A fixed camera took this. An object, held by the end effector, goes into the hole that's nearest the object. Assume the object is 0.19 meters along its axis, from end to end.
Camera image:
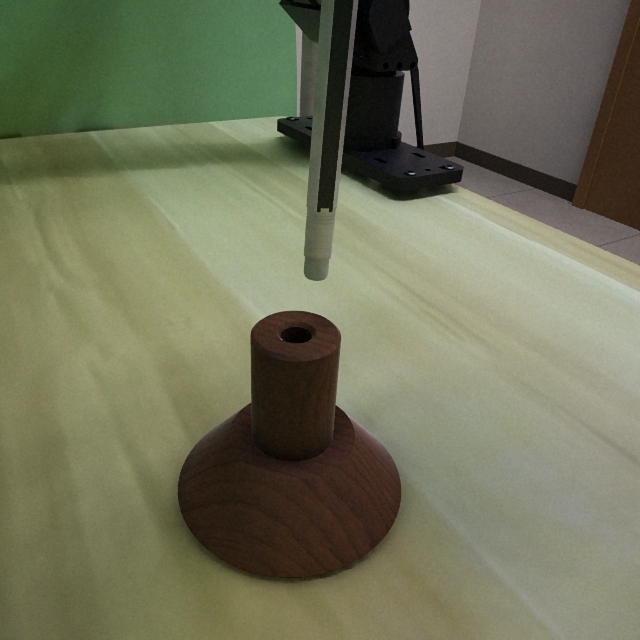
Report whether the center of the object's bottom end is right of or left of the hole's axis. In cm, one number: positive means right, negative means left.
0.47
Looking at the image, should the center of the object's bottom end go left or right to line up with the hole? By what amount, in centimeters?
left, 0.47 cm
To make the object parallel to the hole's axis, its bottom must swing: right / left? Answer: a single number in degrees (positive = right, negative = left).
1.7
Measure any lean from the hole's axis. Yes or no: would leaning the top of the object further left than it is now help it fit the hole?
yes
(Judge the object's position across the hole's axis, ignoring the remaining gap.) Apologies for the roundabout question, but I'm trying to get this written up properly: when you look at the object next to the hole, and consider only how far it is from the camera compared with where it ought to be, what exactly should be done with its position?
Move it closer to the camera
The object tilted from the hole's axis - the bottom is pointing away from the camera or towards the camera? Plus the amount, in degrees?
away, 0.4°
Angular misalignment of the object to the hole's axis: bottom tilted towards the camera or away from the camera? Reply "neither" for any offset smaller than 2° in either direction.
neither
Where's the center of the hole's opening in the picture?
(296, 332)
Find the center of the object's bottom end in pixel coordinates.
(315, 276)
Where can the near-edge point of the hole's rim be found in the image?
(295, 342)
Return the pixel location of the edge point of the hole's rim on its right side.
(314, 332)
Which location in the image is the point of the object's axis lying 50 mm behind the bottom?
(332, 80)
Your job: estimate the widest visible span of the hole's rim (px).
36 px
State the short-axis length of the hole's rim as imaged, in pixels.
19 px
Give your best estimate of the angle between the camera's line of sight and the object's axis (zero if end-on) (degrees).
62.4°
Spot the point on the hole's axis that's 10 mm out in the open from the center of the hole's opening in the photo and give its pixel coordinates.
(297, 301)
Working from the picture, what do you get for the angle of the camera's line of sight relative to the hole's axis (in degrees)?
57.2°
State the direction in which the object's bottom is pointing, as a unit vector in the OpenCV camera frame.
[-0.08, 0.85, 0.53]
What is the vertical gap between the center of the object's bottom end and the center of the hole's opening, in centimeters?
1.74 cm
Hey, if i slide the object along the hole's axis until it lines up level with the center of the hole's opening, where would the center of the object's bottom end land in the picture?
(312, 330)
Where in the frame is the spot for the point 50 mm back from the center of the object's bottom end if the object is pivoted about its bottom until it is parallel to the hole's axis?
(326, 80)
